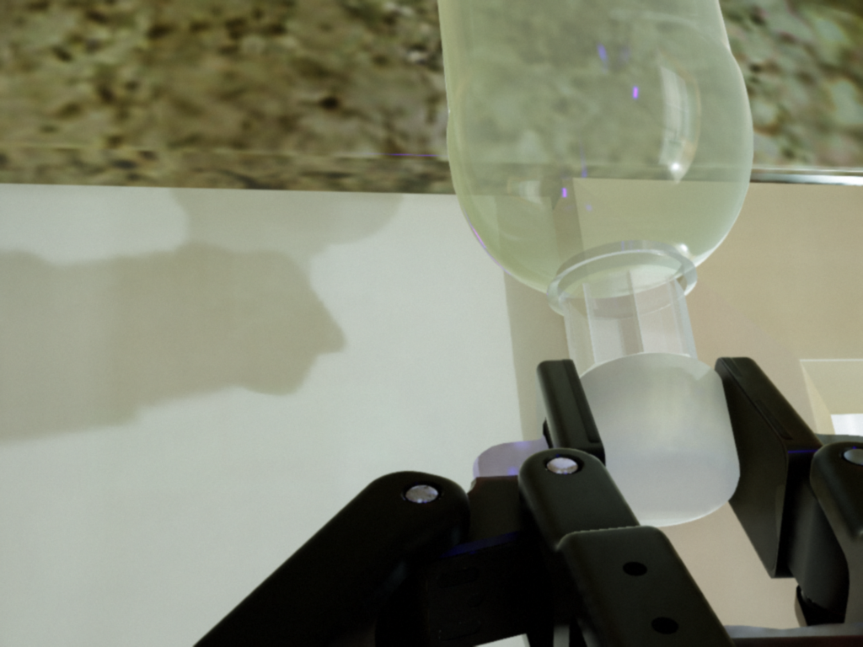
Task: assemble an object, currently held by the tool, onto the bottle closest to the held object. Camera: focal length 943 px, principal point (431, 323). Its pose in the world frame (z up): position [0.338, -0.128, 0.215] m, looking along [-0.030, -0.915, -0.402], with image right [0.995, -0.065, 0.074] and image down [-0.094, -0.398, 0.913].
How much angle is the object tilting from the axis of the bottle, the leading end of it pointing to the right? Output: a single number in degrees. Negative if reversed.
1

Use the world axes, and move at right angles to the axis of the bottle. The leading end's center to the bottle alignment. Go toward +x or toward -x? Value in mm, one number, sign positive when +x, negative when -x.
-0.6

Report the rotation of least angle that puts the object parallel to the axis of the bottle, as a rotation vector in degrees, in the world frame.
[15, 3, 0]

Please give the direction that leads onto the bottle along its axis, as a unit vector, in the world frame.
[0.00, 0.00, -1.00]

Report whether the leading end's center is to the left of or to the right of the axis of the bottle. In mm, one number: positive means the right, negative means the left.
0.6

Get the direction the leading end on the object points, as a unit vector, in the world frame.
[0.06, -0.26, -0.96]

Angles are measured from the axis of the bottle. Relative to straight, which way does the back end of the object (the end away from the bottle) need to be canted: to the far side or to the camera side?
Far side

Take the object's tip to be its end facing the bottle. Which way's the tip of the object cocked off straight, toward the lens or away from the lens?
Away

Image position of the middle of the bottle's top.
(636, 374)

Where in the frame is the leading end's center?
(643, 398)

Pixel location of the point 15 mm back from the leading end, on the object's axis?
(655, 472)

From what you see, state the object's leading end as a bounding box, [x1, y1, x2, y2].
[565, 352, 723, 439]

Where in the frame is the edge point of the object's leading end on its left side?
(566, 409)

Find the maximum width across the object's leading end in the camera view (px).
159 px

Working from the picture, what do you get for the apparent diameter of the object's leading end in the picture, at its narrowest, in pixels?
86 px

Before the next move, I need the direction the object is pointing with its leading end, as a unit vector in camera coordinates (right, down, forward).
[0.01, -0.78, 0.63]

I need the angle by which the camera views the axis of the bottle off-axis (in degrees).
71°

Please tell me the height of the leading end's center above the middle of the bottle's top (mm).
4.7 mm

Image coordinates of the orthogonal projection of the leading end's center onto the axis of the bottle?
(640, 399)

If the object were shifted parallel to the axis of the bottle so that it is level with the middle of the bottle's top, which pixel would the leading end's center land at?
(639, 374)

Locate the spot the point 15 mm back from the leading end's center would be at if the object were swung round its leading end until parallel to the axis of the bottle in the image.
(657, 480)
